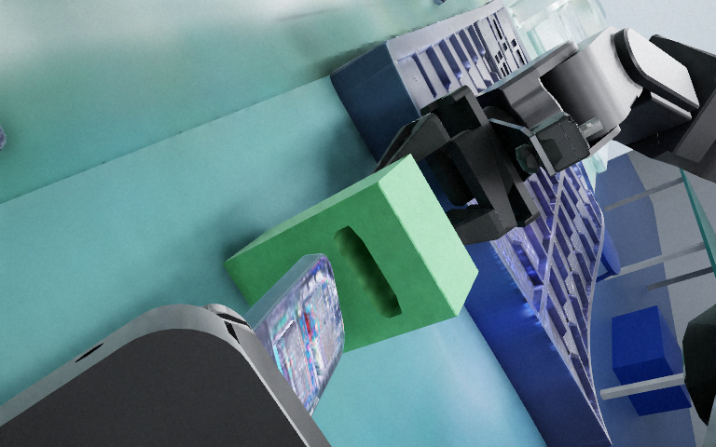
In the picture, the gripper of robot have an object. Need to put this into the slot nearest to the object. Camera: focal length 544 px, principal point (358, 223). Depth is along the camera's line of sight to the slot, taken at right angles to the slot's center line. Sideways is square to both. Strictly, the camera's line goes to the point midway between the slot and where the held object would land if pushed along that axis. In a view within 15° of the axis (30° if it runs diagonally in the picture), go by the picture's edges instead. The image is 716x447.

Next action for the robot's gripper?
Tilt the object's tail end 4° left and 11° away from the camera, pivoting on its leading end. Twist it 21° counterclockwise, as seen from its tail end. Shift the object 6 mm right and 5 mm toward the camera. Then slide it straight in.

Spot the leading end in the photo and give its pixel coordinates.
(328, 297)

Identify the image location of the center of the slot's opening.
(367, 273)

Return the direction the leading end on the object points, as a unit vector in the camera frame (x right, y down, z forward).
[0.24, -0.30, 0.92]

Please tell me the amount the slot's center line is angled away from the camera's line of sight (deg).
37°

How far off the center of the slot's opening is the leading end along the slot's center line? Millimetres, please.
24 mm

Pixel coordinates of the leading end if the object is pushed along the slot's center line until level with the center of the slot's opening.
(352, 271)
